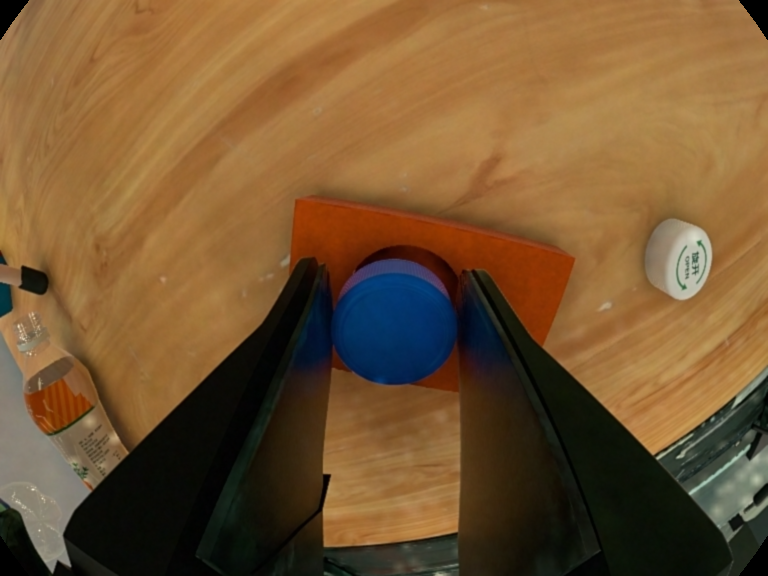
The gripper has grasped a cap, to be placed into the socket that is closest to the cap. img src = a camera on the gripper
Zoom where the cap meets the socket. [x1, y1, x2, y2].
[290, 210, 510, 430]
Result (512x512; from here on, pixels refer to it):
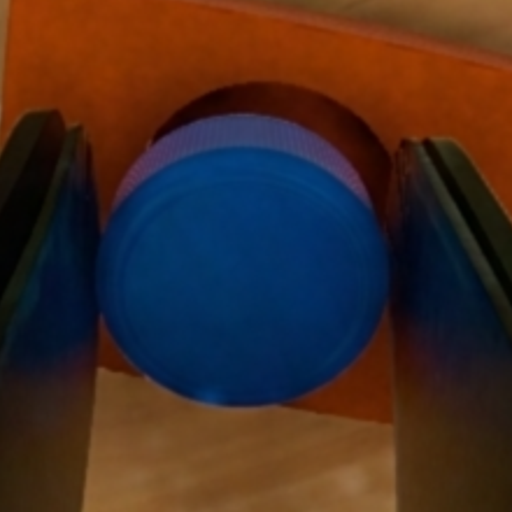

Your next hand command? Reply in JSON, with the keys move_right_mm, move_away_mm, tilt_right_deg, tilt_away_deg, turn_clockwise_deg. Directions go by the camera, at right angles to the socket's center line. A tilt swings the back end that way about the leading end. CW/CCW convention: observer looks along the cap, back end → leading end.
{"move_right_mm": 2.3, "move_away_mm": 2.4, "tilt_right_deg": -5, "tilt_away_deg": 1, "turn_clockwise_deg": 0}

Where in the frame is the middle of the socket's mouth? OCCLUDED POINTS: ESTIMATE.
(265, 215)

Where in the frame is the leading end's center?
(241, 244)

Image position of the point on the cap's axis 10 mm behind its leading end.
(242, 287)

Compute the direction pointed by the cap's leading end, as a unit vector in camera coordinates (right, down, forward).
[0.03, -0.35, 0.93]

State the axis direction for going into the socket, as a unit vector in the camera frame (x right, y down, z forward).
[0.11, -0.36, 0.93]

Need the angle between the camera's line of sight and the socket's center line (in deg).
24°

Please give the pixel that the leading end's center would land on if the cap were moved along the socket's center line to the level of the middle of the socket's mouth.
(251, 196)

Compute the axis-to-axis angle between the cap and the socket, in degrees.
5°
